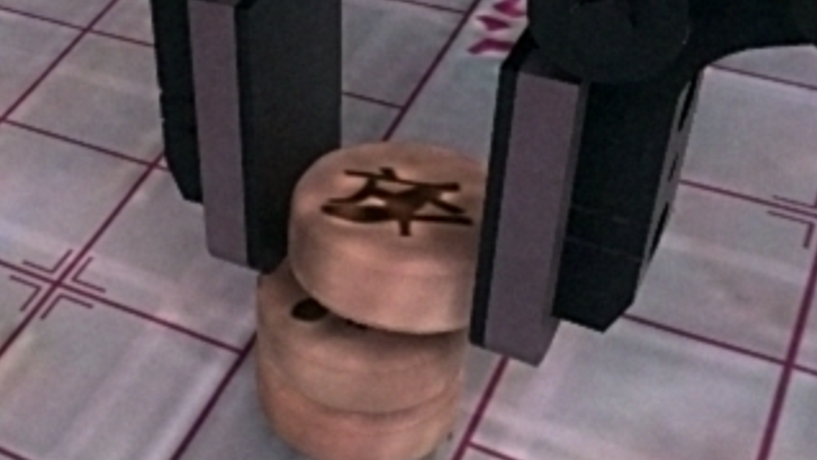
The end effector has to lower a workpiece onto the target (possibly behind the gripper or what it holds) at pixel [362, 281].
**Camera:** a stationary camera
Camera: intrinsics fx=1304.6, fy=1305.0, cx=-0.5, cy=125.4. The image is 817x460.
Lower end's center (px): (399, 267)
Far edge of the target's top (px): (366, 209)
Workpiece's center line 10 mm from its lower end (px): (408, 195)
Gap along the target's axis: 4.8 mm
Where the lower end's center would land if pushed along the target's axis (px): (398, 296)
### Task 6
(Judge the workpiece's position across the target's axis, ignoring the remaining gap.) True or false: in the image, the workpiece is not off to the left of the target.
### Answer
True
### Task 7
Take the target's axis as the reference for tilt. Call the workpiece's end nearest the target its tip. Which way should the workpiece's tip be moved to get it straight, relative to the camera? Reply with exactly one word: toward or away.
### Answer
away
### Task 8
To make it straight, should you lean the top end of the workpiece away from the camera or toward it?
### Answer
toward
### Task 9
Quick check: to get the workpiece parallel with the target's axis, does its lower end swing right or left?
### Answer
Right
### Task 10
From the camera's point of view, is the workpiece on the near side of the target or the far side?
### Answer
The near side.
